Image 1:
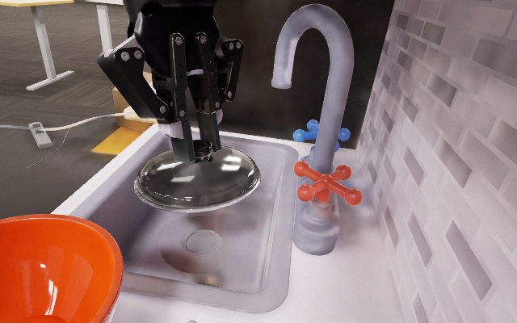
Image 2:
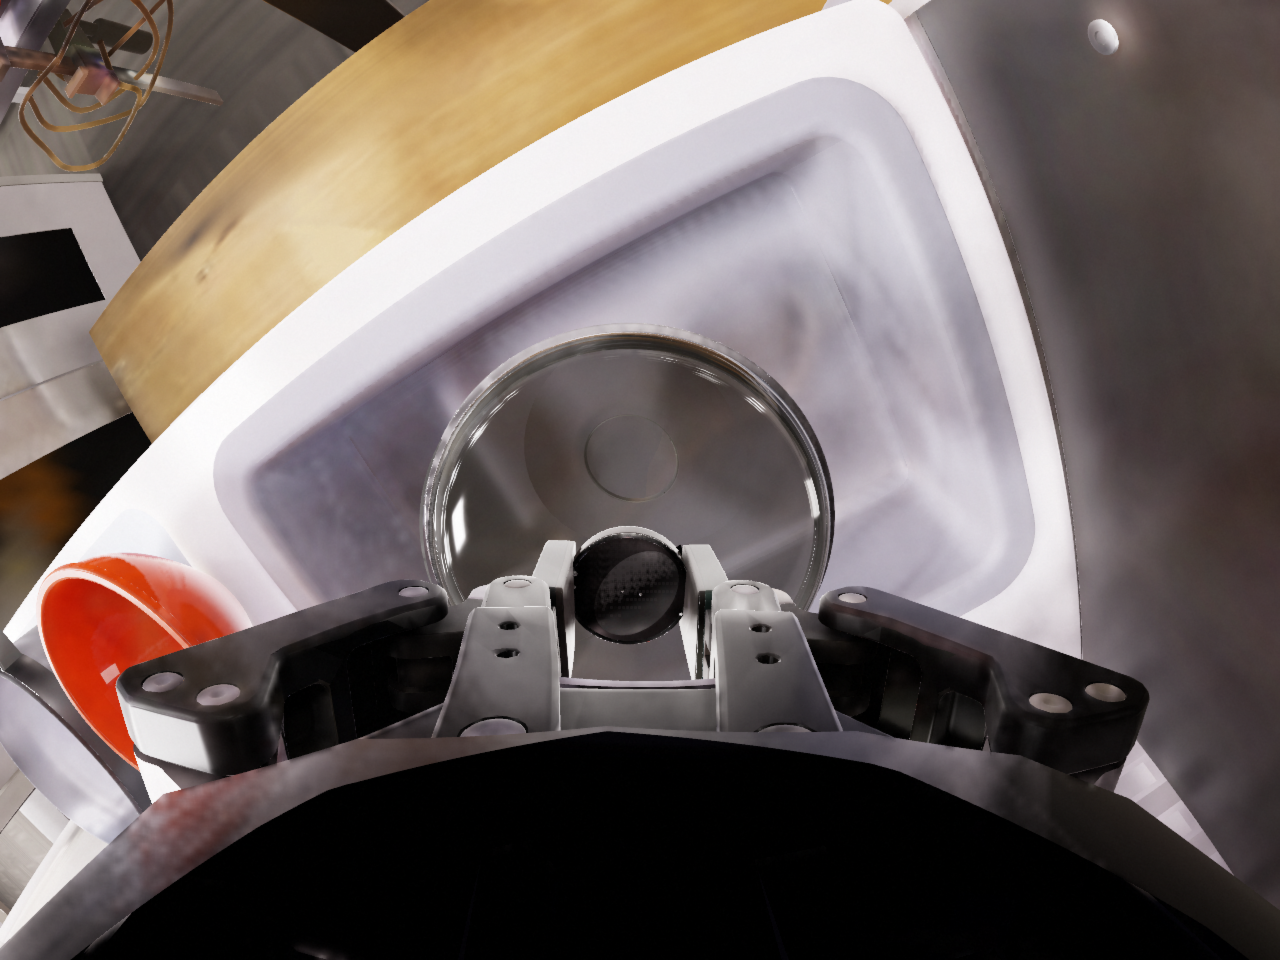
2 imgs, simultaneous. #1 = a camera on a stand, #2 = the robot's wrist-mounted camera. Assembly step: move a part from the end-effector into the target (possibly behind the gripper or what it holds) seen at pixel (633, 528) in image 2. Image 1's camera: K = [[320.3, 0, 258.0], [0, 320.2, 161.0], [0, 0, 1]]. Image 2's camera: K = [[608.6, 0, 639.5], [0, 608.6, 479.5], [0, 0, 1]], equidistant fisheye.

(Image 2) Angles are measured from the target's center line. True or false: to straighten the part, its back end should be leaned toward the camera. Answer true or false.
false
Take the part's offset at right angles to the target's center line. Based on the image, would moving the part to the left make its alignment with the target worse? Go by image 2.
Yes
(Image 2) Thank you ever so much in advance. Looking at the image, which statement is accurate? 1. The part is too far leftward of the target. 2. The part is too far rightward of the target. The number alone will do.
1
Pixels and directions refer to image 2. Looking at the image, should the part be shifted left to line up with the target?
No
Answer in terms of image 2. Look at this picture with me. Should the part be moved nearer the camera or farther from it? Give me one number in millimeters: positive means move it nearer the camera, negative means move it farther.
-3 mm
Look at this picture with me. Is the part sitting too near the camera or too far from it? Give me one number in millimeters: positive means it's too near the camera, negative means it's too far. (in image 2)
+3 mm
